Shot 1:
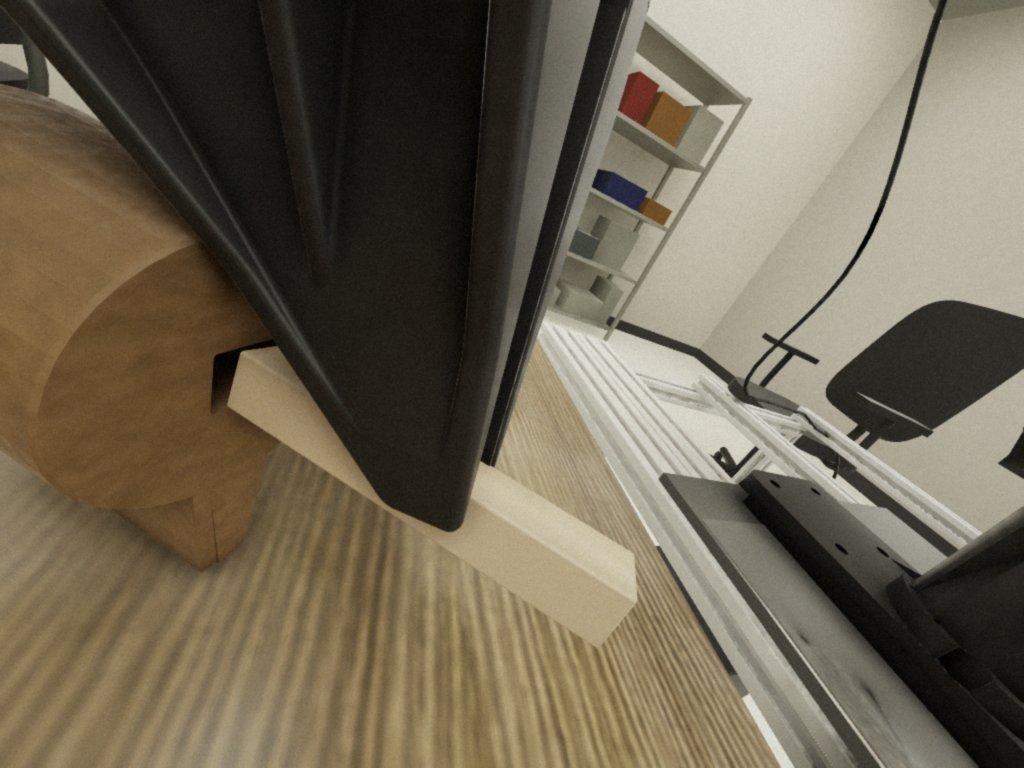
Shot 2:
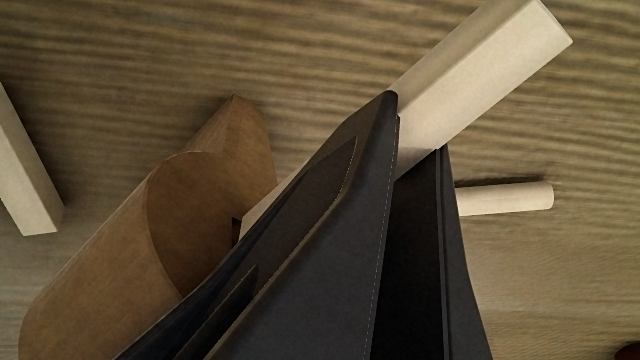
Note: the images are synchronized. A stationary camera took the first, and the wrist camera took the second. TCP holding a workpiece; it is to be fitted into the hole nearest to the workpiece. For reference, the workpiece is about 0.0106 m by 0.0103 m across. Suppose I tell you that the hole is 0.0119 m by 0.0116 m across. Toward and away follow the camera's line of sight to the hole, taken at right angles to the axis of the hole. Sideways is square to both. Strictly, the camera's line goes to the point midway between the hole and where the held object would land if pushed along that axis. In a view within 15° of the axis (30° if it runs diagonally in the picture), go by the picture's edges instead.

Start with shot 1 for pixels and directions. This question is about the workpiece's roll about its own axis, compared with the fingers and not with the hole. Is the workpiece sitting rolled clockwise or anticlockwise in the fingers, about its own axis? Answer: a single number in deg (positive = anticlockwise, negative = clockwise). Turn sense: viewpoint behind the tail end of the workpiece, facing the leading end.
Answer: -1
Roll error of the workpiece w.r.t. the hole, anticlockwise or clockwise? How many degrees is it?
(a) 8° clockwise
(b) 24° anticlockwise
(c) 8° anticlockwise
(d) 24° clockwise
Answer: a
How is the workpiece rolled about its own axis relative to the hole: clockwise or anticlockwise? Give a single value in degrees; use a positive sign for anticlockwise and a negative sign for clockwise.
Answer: -8
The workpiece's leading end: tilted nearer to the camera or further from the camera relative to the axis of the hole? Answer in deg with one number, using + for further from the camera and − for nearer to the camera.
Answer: 0
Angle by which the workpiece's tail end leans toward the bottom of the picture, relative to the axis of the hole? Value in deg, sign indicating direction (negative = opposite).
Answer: 1
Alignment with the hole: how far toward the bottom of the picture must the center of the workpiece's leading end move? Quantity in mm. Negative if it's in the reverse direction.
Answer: 1.5
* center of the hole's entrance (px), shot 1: [245, 374]
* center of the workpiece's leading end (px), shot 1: [260, 373]
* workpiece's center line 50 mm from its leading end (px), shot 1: [513, 533]
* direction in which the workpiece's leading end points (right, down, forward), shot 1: [-0.86, -0.50, 0.12]
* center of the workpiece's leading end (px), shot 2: [259, 246]
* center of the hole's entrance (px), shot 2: [254, 248]
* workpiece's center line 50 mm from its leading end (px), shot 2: [452, 84]
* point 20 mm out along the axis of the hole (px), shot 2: [320, 191]
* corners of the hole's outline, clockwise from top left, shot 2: [231, 216], [274, 238], [277, 282], [231, 259]
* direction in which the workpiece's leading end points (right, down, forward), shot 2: [-0.68, 0.58, 0.43]
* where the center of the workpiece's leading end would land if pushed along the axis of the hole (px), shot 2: [251, 252]
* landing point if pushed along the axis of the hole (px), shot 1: [250, 366]
